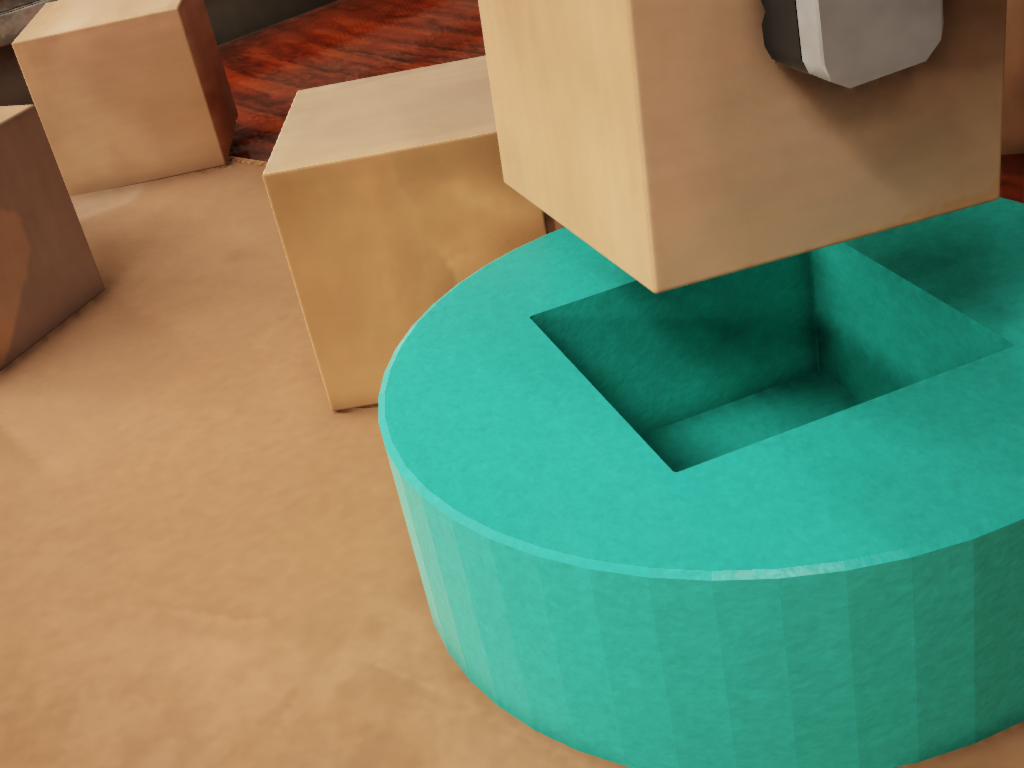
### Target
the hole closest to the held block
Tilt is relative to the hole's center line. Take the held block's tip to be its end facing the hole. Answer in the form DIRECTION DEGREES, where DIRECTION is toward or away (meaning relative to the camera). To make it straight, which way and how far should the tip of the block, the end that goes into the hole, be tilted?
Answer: away 3

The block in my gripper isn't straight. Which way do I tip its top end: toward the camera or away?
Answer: Toward the camera.

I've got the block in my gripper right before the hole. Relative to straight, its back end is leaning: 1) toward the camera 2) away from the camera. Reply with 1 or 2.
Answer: 2

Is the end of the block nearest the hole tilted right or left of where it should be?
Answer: left

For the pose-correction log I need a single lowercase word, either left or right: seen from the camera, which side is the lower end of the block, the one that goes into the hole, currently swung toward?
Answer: left

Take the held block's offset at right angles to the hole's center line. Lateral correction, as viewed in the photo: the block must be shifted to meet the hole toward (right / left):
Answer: Right

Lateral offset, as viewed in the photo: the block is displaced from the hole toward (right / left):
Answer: Left

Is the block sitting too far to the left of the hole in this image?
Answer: Yes
